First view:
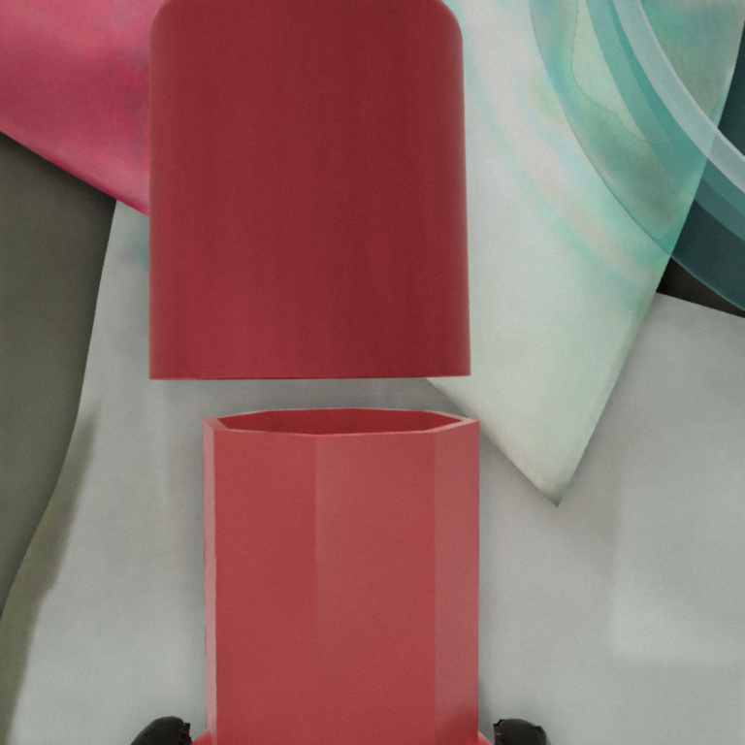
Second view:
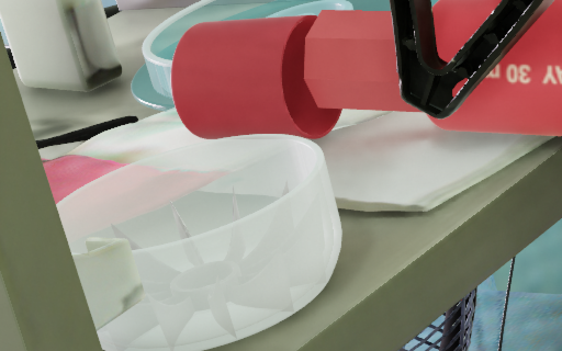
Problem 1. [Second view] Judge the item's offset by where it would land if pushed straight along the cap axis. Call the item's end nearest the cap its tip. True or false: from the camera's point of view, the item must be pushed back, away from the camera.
False
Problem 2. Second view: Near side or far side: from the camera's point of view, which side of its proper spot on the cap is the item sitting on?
Far side
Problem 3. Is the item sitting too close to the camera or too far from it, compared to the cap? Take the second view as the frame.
Too far
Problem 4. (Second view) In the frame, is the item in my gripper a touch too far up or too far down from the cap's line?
up
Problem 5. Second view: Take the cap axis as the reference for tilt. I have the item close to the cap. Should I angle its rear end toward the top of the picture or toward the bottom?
Top
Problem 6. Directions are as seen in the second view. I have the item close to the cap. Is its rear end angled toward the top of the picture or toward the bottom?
Bottom
